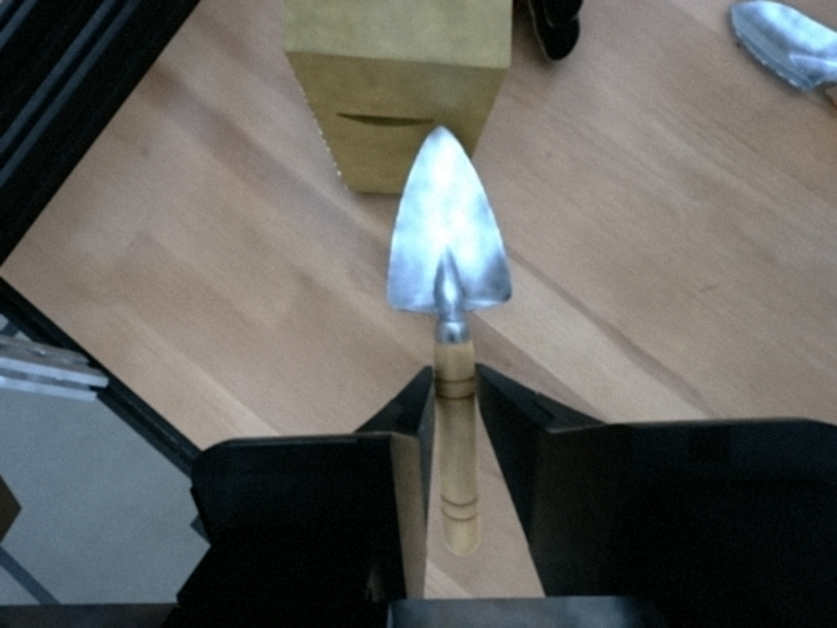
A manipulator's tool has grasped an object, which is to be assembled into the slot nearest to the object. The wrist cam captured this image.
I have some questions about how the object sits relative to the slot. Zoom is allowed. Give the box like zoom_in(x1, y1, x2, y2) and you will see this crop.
zoom_in(200, 50, 680, 530)
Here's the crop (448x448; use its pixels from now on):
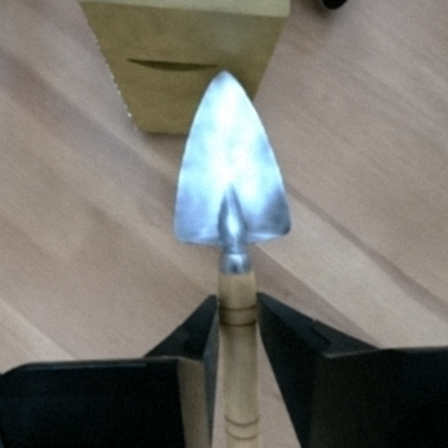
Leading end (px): (223, 70)
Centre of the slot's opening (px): (173, 66)
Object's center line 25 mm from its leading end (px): (226, 131)
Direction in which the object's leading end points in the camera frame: [-0.06, -1.00, -0.07]
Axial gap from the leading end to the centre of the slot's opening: 0.0032 m

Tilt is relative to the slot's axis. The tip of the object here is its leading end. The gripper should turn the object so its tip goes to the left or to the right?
So the tip goes to the right.

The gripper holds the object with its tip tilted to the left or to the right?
The tip is tilted to the left.

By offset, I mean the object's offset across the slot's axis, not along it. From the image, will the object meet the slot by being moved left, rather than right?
Yes

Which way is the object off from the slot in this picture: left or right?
right

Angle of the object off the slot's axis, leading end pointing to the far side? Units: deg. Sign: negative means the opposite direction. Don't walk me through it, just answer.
-5

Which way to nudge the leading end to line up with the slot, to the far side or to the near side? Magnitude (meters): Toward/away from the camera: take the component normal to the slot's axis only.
Far side, 0.0035 m

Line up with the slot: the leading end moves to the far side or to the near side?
Far side
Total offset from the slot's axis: 0.0221 m
